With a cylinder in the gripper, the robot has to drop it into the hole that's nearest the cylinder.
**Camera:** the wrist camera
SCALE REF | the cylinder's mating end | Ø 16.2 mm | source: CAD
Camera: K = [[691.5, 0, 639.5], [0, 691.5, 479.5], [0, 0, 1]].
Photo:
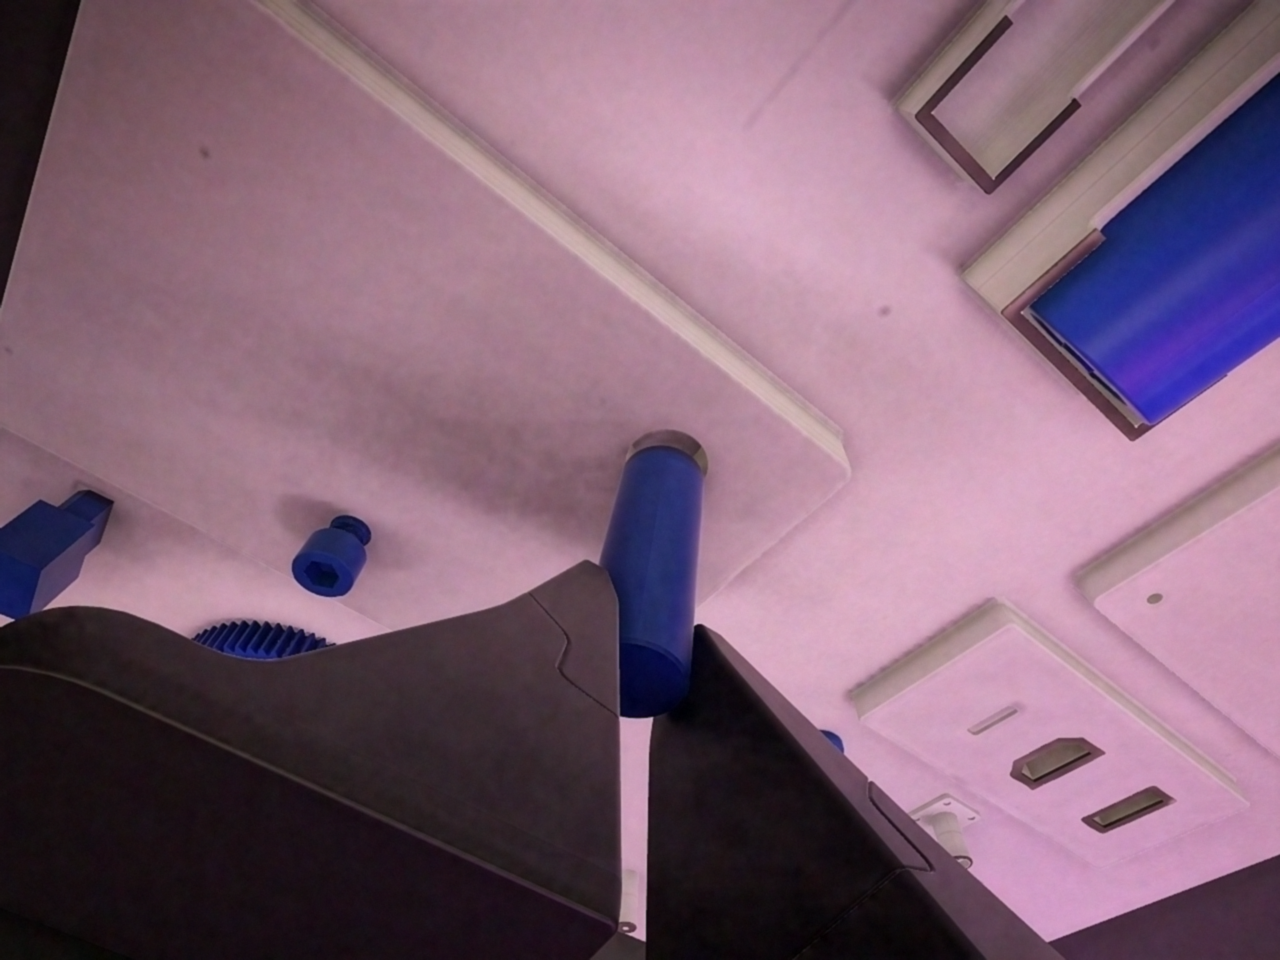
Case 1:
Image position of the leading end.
(662, 479)

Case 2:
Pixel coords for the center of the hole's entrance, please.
(666, 465)

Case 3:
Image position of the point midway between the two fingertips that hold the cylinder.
(647, 617)

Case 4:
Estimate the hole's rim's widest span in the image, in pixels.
82

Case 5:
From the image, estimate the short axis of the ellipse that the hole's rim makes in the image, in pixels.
68

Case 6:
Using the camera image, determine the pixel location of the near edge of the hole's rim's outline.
(667, 430)

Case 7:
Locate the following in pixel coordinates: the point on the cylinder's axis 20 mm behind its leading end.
(652, 544)

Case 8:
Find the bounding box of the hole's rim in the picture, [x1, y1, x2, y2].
[625, 430, 707, 499]

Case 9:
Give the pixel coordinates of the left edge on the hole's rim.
(625, 464)

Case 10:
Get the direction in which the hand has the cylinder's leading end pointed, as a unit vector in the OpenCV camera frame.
[0.12, -0.55, 0.82]

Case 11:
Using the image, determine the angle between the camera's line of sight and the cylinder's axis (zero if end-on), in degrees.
34.1

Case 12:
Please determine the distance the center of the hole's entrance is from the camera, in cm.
14.2 cm

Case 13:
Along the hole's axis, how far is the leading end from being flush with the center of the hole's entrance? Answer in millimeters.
8.1 mm

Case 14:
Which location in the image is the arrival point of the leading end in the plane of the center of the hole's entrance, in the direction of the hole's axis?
(663, 457)

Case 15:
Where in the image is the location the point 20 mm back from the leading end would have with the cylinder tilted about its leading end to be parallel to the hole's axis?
(661, 544)

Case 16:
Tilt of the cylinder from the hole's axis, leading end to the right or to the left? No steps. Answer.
right

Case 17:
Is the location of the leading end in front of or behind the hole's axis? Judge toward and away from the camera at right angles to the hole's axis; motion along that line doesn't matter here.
in front

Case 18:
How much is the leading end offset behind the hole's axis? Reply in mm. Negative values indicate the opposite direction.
-1.9

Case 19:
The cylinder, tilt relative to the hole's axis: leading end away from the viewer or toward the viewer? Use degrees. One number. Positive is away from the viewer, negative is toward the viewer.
-0.4

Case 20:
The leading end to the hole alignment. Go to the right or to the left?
right
